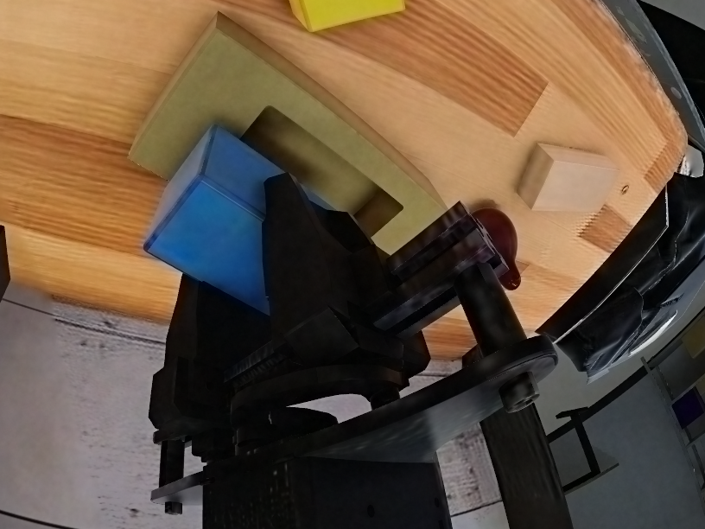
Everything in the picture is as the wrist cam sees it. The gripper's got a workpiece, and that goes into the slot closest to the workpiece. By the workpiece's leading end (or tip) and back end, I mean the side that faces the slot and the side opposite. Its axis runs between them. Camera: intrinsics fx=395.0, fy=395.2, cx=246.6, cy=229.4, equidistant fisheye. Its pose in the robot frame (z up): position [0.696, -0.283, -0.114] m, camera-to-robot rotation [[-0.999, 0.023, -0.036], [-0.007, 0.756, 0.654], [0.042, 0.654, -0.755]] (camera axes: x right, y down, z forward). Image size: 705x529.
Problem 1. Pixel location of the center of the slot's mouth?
(314, 193)
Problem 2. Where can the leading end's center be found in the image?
(268, 210)
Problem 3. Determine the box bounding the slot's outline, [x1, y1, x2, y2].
[206, 103, 405, 259]
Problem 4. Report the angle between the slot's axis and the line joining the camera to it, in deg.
37°
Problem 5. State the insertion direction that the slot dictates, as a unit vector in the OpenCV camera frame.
[-0.04, -0.65, 0.76]
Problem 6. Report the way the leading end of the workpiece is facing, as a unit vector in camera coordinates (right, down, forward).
[0.06, -0.63, 0.77]
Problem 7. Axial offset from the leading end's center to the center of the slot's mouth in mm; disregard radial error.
8.3 mm
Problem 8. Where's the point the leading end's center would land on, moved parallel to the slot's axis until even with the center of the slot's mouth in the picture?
(266, 194)
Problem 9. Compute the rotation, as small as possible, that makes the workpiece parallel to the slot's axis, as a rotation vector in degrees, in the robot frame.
[-2, -6, 0]
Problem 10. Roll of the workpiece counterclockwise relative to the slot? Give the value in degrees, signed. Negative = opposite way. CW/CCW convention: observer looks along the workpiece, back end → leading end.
0
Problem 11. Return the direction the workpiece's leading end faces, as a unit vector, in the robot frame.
[-0.10, 0.03, -0.99]
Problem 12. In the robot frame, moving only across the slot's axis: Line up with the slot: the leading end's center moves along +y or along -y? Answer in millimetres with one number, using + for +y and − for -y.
-0.1
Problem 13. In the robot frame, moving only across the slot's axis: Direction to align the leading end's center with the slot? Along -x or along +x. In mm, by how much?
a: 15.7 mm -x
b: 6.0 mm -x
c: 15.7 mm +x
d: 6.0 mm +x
a
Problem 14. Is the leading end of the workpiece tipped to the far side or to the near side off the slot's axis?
far side
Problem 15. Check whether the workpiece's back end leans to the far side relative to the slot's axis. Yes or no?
no
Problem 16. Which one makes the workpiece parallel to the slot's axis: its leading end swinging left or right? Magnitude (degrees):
left, 5°
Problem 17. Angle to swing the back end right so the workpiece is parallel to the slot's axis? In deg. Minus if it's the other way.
5
